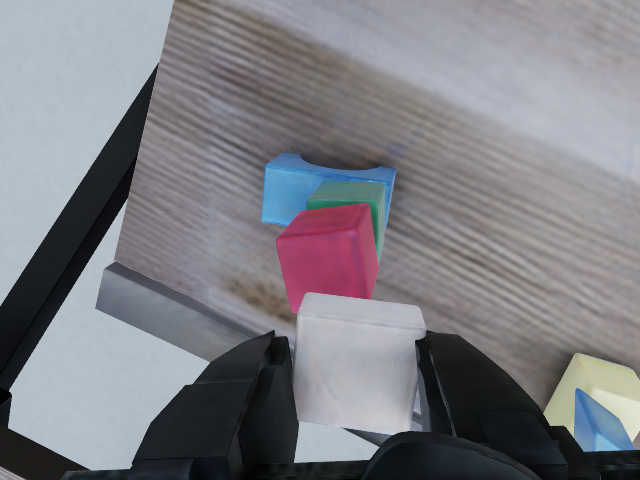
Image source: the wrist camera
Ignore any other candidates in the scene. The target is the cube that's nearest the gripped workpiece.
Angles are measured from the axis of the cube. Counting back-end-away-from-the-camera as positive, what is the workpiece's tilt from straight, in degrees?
-10.9 degrees
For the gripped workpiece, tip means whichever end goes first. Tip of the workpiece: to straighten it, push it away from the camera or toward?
Toward
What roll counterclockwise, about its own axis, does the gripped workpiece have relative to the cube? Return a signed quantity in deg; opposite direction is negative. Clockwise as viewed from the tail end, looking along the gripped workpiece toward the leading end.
-14.6
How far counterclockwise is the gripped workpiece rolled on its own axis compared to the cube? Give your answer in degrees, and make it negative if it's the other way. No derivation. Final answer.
-14.6
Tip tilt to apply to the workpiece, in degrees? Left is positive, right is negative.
-4.1°
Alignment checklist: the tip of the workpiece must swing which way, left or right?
right
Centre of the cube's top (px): (321, 274)
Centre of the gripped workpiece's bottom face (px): (355, 347)
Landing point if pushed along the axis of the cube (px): (371, 289)
